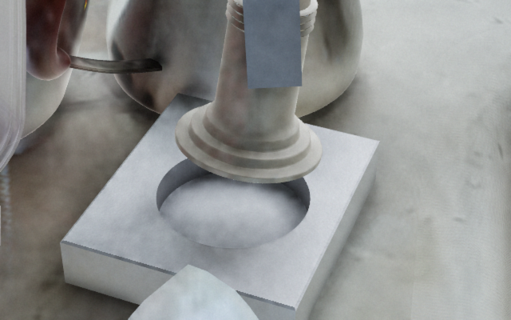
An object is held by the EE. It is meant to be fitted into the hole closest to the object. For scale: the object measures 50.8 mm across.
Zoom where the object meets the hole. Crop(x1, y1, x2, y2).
crop(90, 20, 390, 320)
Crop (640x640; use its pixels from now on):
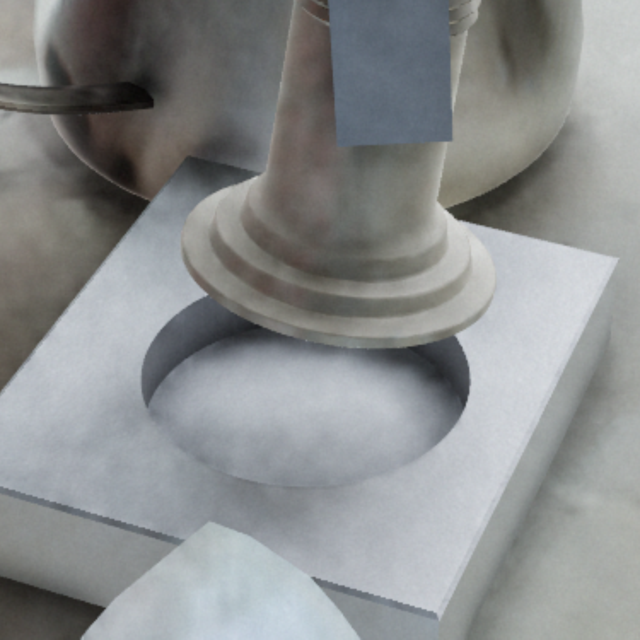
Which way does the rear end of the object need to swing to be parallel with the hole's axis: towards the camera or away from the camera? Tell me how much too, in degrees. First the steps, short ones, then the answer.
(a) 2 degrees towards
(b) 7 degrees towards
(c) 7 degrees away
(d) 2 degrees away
If it were straight, the object would be seen about 53° from end-on
It's seen about 60° from end-on
Its rear end leans 60 - 53 = 7° away from the camera, so its leading end points towards the camera
Answer: b
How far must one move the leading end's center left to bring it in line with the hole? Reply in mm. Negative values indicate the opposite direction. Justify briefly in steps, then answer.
Leading end at (338, 262), hole at (305, 374)
Gap along the axis ≈ 23.5 mm
Pushed straight in, it lands at (336, 375)
Its miss has a component of 30.9 px right
Scale that way ≈ 6.02 px/mm
Offset = 30.9 / 6.02 = 5.1 mm
Answer: +5.1
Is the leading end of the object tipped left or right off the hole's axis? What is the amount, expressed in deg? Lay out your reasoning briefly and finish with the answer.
Leading end at (338, 262)
20 mm back along its center line: (357, 152)
If it were straight, that would be at (339, 159)
The difference has a component of 17.5 px right
At about 6.46 px/mm, that's 17.5 / 6.46 = 2.7 mm
Its rear end leans asin(2.7 / 20) = 8° that way, so its leading end points left
Answer: left, 8 degrees
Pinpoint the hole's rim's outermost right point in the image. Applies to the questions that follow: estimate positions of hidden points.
(470, 375)
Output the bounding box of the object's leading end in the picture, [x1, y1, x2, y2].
[180, 185, 495, 349]
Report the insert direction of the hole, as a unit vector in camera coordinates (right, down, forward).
[-0.01, 0.79, 0.62]
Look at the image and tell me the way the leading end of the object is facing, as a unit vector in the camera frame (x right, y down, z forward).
[-0.15, 0.85, 0.51]
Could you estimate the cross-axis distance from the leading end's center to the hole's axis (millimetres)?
5.1 mm
